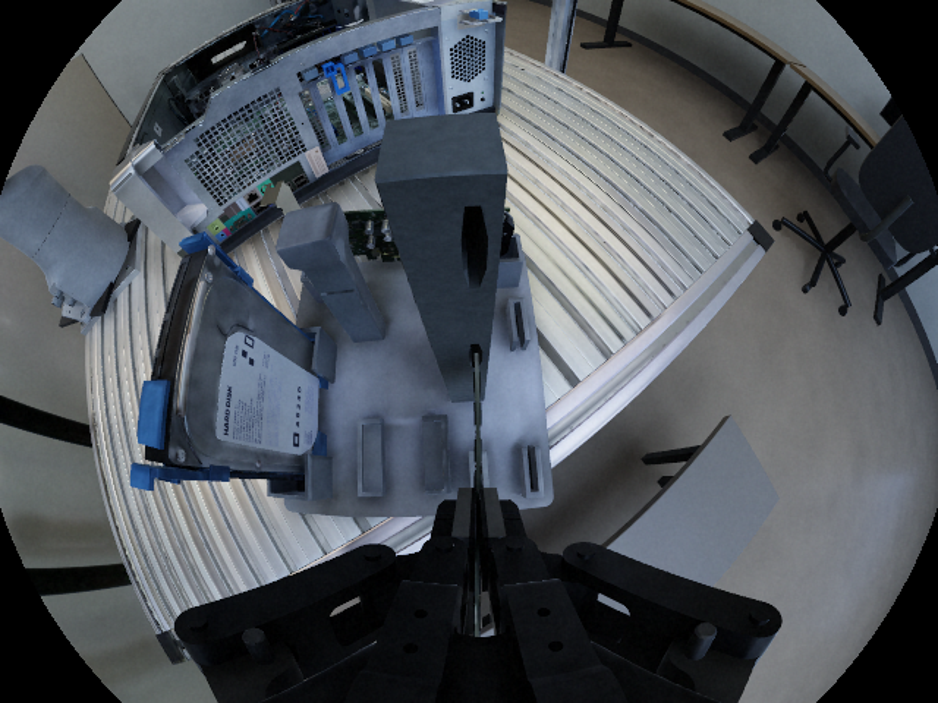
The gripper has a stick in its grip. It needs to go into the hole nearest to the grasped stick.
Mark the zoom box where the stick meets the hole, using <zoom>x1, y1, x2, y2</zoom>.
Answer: <zoom>260, 280, 610, 630</zoom>
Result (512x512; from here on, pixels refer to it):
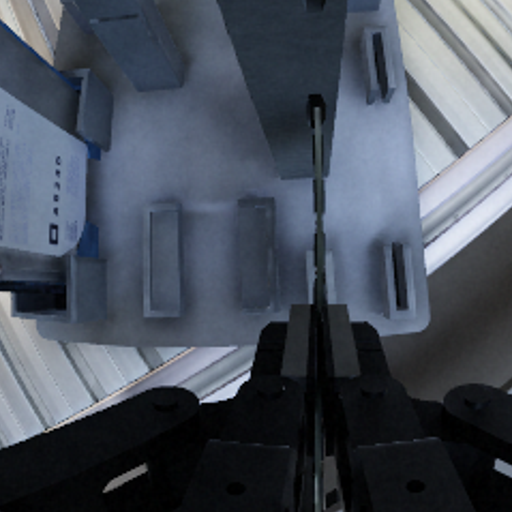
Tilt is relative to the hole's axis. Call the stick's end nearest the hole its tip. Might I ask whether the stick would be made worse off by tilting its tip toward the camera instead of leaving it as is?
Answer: Yes
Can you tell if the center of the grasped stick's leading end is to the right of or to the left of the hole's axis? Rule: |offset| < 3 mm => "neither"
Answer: neither
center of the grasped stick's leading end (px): [317, 121]
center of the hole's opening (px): [316, 113]
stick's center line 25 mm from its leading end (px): [317, 205]
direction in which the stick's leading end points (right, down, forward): [0.00, -0.95, 0.30]
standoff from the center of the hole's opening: 0.004 m
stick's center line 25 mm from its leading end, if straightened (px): [322, 204]
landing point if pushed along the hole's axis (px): [316, 109]
